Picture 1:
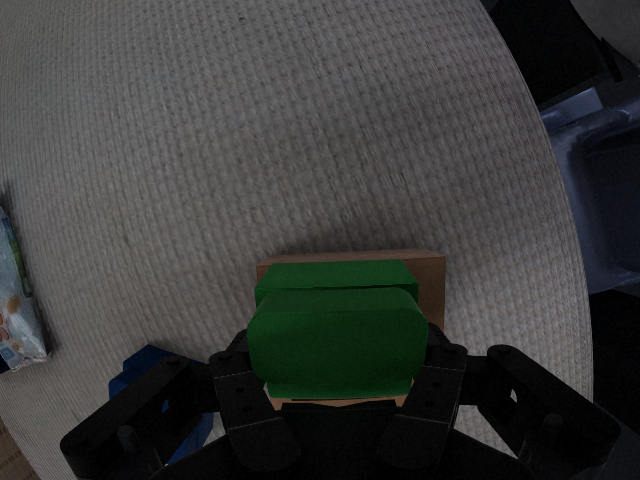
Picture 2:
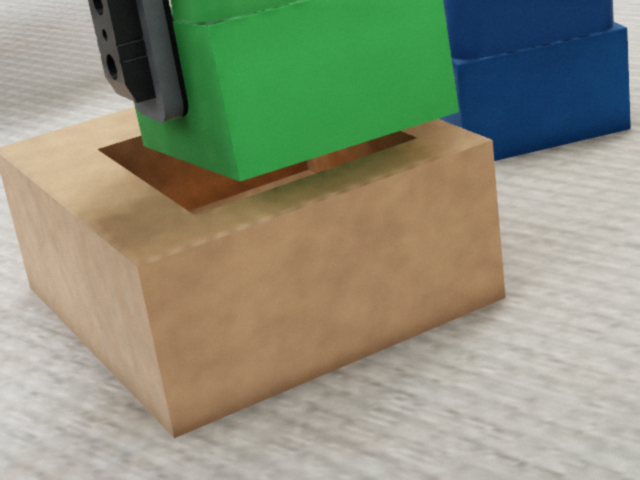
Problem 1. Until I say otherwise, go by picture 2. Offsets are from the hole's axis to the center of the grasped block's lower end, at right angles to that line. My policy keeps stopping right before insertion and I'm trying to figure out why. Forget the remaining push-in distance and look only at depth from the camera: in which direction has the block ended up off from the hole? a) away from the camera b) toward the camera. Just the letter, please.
b
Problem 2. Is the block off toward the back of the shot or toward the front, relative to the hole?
Toward the front
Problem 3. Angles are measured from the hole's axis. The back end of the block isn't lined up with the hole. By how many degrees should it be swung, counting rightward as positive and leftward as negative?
+2°
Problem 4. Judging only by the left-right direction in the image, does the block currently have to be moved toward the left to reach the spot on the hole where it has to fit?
Yes
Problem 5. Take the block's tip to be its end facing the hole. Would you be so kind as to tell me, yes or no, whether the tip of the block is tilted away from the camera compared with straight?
No
